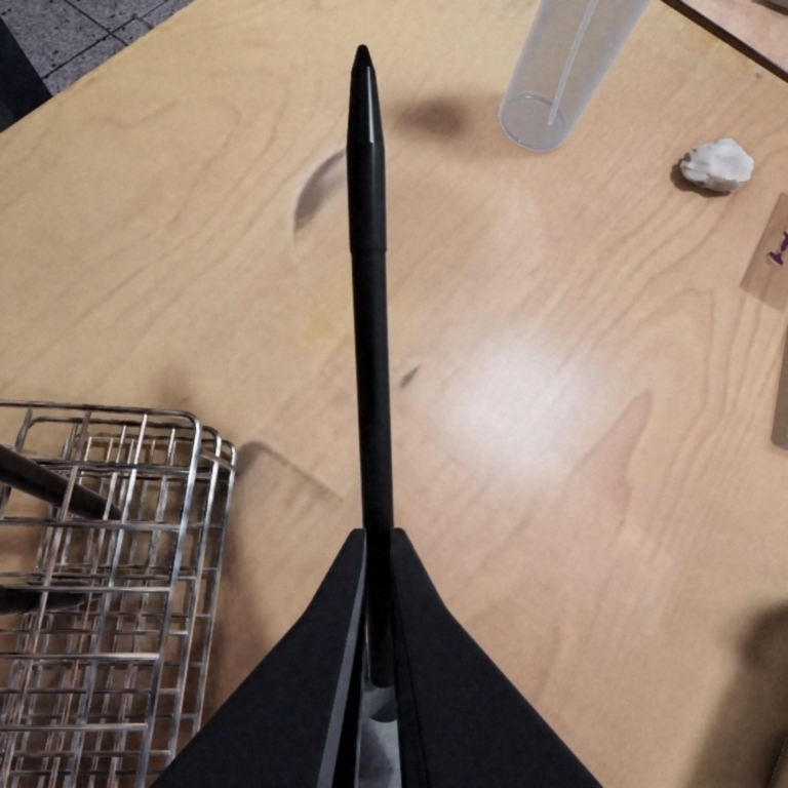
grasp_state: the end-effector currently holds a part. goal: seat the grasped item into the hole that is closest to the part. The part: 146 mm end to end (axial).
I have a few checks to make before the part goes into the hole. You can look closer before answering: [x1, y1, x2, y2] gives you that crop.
[310, 560, 530, 780]
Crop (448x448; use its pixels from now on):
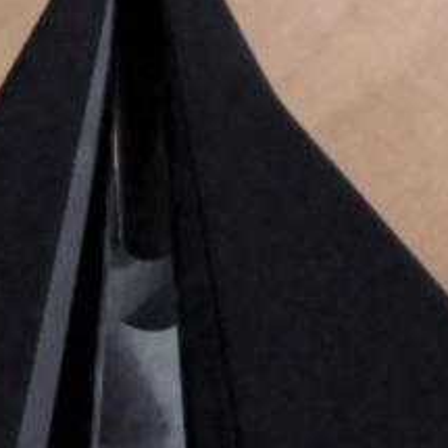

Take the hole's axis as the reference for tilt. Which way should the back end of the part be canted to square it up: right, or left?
It should be canted right.

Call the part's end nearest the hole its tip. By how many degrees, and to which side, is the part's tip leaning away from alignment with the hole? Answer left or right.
13 degrees, right

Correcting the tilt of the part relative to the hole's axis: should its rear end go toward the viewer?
Yes

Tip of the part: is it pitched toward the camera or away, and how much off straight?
Toward, 3°

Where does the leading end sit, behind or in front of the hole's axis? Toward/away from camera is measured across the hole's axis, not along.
Behind
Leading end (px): (150, 240)
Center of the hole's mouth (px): (145, 284)
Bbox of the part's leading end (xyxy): [119, 216, 180, 265]
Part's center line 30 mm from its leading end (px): (143, 20)
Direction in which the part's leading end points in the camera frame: [0.02, 0.99, 0.16]
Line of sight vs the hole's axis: 42°
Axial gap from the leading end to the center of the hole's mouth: 2 mm
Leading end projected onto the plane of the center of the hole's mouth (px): (147, 252)
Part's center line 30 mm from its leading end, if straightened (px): (197, 38)
